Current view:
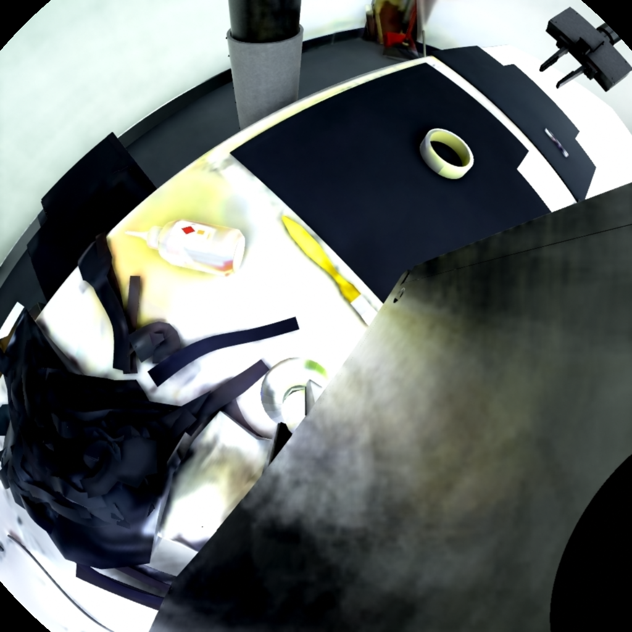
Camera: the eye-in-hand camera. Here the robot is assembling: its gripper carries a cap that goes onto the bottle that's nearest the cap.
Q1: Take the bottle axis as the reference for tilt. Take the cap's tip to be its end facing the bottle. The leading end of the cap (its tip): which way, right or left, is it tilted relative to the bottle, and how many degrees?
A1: Left, 11°

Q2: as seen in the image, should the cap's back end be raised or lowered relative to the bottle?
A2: it should be raised.

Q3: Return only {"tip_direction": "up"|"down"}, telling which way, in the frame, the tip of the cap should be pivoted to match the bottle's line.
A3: {"tip_direction": "down"}

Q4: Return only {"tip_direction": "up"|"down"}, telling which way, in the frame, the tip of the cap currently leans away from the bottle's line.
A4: {"tip_direction": "up"}
